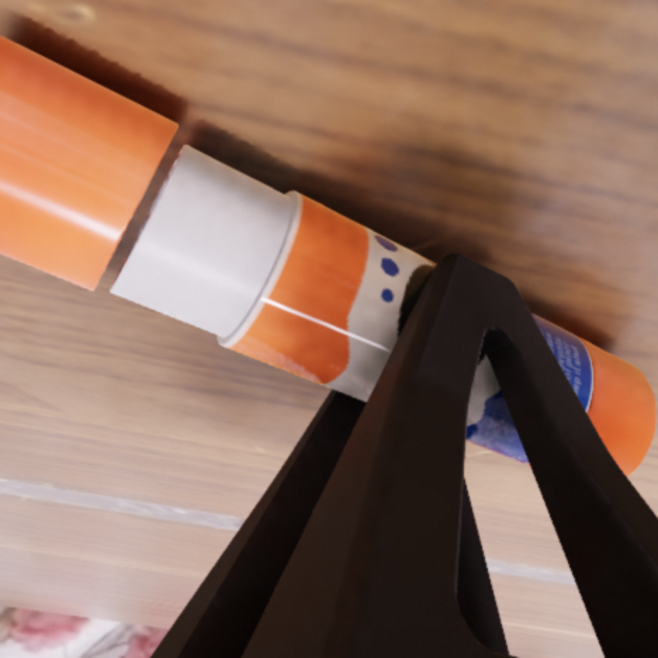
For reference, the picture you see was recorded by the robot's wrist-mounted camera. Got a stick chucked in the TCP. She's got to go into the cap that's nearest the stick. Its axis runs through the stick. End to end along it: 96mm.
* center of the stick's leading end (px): (147, 216)
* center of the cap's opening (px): (137, 206)
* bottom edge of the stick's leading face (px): (109, 291)
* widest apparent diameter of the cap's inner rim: 173 px
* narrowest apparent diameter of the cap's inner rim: 2 px
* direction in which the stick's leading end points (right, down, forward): [-0.82, -0.42, -0.38]
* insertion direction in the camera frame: [-0.82, -0.42, -0.38]
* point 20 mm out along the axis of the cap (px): (260, 262)
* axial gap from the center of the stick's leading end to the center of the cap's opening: 1.9 mm
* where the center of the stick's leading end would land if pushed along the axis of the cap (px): (134, 211)
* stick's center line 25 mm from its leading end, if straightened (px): (297, 284)
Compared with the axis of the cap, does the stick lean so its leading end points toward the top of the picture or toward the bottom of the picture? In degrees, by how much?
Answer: 0 degrees
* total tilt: 0 degrees
